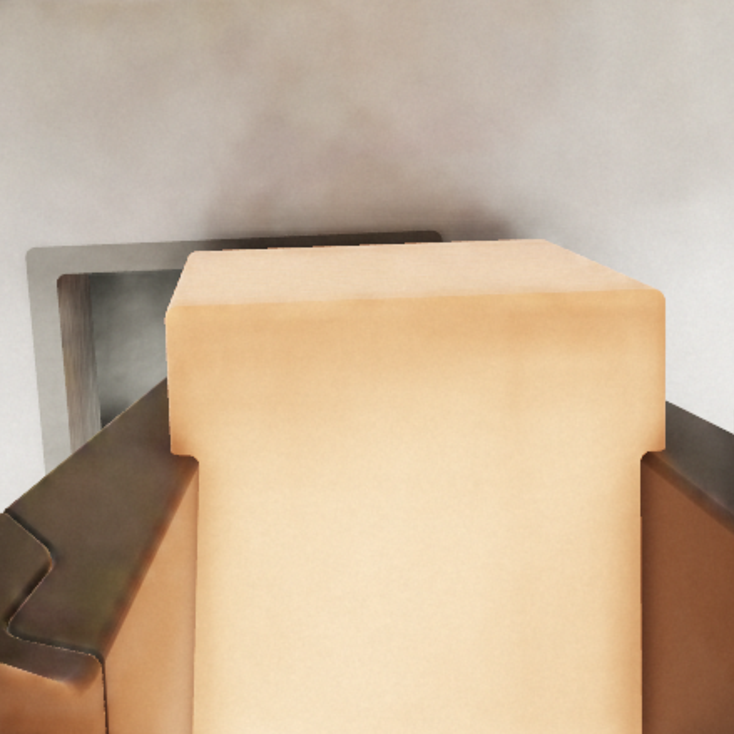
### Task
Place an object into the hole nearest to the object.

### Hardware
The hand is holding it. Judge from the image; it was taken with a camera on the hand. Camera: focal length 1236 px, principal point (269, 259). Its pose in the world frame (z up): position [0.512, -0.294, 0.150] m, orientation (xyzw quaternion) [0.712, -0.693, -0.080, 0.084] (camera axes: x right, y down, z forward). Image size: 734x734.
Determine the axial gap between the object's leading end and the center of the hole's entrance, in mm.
4.5

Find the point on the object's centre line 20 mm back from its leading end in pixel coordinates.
(397, 479)

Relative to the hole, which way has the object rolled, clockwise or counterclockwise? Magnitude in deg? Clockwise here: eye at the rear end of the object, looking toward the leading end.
0.5° clockwise

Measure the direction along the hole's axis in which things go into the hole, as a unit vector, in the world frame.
[0.00, 0.00, -1.00]

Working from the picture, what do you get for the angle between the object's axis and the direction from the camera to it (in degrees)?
15.3

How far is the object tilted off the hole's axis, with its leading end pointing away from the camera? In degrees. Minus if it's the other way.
6.4

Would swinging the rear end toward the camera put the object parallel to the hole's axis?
No

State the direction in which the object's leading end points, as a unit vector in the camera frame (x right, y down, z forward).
[-0.02, -0.12, 0.99]

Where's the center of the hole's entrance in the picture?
(244, 434)

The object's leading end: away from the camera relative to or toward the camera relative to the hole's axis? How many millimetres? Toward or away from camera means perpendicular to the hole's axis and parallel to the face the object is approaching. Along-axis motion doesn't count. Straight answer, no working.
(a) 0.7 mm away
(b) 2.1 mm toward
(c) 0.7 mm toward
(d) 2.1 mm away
b

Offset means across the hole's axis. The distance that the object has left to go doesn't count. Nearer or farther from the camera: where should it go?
farther

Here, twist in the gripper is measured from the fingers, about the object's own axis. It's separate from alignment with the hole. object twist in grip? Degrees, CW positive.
-1.7°

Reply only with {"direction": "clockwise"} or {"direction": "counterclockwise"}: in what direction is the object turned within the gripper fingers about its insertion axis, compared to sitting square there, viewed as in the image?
{"direction": "counterclockwise"}

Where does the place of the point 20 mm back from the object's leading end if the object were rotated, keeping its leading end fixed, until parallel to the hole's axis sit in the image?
(393, 505)

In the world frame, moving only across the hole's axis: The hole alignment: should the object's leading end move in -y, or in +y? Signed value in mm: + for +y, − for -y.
12.8

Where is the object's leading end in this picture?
(373, 419)

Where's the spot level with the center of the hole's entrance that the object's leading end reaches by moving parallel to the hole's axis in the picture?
(369, 403)

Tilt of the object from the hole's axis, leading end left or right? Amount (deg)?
1.4° left

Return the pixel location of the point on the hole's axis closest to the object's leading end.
(243, 451)

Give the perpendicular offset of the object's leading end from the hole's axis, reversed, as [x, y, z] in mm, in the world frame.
[-3.7, 12.8, 0.0]

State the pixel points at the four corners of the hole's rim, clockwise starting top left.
(55, 274), (415, 258), (420, 584), (83, 598)
